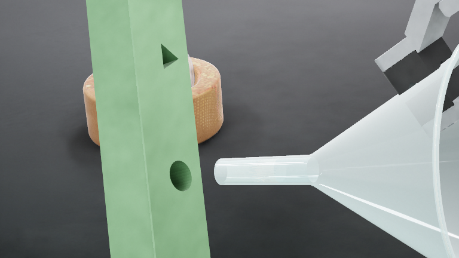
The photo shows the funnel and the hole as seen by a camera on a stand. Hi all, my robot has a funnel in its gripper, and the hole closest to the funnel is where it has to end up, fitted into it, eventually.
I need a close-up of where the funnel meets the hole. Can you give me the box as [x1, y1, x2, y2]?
[110, 68, 300, 258]
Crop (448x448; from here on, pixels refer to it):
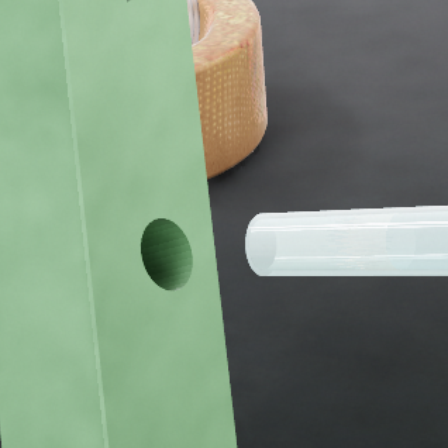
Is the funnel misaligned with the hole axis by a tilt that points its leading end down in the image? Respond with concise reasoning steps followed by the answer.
Leading end at (262, 244)
30 mm back along its center line: (422, 241)
If it were straight, that would be at (403, 206)
The difference has a component of 38.4 px down in the image
At about 6.41 px/mm, that's 38.4 / 6.41 = 6.0 mm
Its back end leans asin(6.0 / 30) = 12° that way, so its leading end points up in the image
Final answer: No
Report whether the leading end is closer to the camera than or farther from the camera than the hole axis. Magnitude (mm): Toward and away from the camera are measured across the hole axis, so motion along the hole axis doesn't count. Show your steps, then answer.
Leading end at (262, 244), hole at (166, 254)
Gap along the axis ≈ 22.2 mm
Pushed straight in, it lands at (165, 271)
Its miss has a component of 5.7 px closer to the camera
Scale that way ≈ 4.05 px/mm
Offset = 5.7 / 4.05 = 1.4 mm
Final answer: Closer, 1.4 mm
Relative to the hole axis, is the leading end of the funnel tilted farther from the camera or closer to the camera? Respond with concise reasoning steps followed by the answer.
If it were straight, the funnel would be seen about 49° from end-on
It's seen about 56° from end-on
Its back end leans 56 - 49 = 7° farther from the camera, so its leading end points closer to the camera
Final answer: Closer
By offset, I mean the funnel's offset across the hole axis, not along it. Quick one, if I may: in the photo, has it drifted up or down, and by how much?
Down, 2.6 mm
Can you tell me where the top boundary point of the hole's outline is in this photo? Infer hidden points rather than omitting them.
(157, 218)
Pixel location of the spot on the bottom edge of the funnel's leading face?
(265, 275)
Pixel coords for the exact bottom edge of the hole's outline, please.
(176, 290)
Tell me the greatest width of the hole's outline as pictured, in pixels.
74 px
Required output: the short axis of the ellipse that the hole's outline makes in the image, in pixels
50 px
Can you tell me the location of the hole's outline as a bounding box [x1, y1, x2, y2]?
[140, 218, 192, 290]
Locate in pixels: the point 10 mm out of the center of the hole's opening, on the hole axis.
(210, 242)
